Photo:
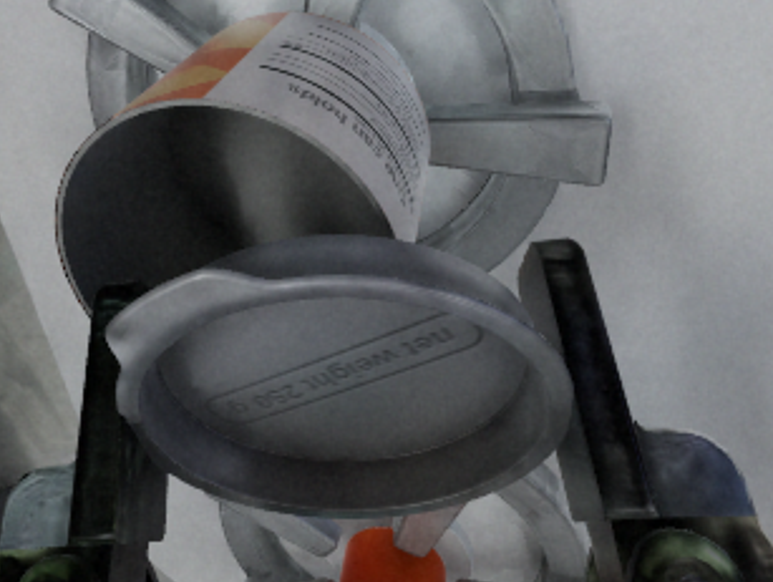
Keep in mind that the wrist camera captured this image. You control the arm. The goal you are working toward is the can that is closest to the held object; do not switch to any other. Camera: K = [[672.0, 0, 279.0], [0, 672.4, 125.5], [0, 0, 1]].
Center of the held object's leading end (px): (338, 365)
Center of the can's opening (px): (220, 269)
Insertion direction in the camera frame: [0.27, -0.40, 0.88]
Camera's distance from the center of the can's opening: 12.1 cm
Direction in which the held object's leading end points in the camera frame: [0.05, -0.62, 0.78]
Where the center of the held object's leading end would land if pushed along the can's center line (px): (349, 324)
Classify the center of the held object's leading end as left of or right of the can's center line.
Right
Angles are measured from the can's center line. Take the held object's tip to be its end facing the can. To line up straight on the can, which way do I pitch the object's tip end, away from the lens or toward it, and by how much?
Away from the lens, 10°
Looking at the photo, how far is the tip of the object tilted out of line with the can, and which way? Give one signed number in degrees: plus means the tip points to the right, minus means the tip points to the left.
-16°
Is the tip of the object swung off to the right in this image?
No.
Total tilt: 19°
